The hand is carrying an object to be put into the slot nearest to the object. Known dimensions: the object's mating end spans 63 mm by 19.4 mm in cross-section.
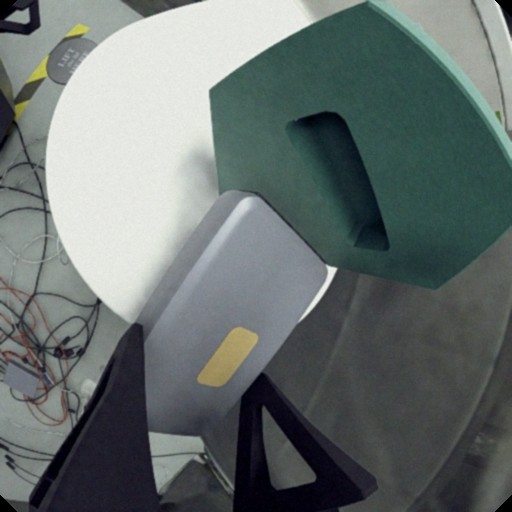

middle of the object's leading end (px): (288, 229)
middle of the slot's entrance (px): (346, 193)
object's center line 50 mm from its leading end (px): (222, 324)
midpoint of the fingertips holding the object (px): (201, 360)
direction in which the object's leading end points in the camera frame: [0.57, -0.82, 0.07]
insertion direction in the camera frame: [0.55, -0.78, 0.30]
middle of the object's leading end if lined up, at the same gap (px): (329, 224)
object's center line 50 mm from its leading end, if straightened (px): (220, 328)
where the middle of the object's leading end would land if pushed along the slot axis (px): (306, 203)
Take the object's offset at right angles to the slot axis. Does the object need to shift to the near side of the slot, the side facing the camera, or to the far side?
near
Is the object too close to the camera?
No.
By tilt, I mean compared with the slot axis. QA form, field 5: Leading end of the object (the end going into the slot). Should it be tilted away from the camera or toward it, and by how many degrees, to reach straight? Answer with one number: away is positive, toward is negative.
14°
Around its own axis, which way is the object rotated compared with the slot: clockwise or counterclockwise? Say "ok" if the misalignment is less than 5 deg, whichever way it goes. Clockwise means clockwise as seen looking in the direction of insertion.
ok
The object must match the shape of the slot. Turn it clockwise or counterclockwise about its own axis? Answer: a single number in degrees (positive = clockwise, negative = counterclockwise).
+1
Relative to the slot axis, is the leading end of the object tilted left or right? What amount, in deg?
right, 1 deg
